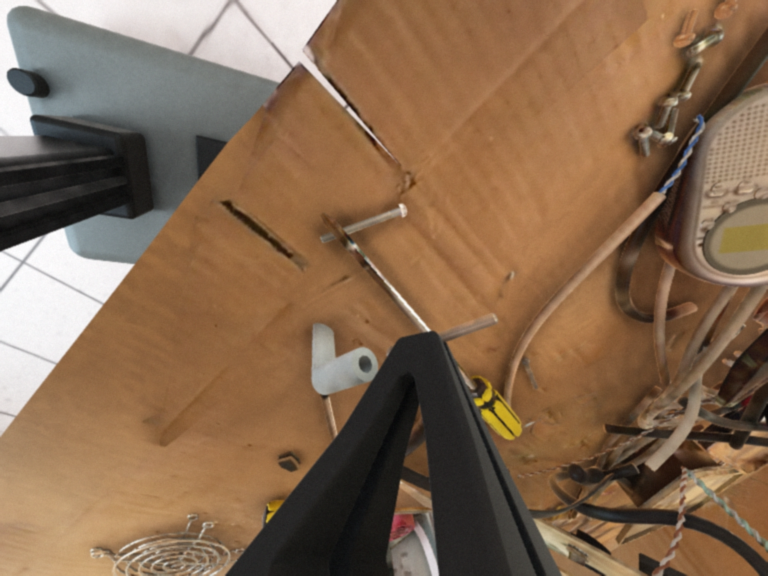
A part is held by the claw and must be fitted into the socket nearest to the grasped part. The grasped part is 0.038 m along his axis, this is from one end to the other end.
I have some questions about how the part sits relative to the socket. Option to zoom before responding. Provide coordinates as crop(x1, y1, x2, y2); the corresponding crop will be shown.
crop(330, 280, 480, 430)
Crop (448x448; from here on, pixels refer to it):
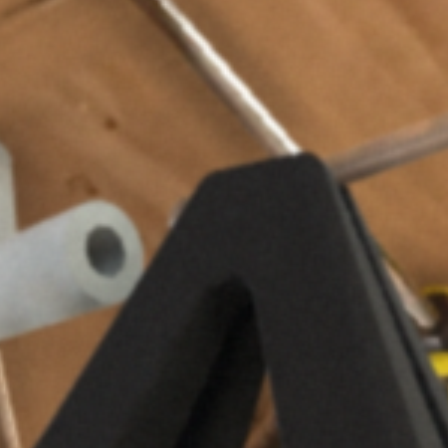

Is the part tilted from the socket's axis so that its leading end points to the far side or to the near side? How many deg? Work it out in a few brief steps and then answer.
If it were straight, the part would be seen about 47° from end-on
It's seen about 61° from end-on
Its rear end leans 61 - 47 = 14° to the far side, so its leading end points to the near side
So: near side, 14°

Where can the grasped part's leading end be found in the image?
[176, 228]

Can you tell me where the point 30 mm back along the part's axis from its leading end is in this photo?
[420, 138]

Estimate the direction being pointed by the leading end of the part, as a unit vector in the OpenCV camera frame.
[-0.81, 0.41, 0.42]

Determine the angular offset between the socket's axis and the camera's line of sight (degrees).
42°

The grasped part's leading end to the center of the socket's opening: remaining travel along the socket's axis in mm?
12.7 mm

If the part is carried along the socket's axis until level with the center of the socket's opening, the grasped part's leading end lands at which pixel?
[106, 254]

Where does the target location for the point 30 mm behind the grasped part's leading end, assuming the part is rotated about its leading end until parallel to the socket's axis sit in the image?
[396, 146]

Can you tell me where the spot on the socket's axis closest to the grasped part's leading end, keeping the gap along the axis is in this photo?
[175, 224]
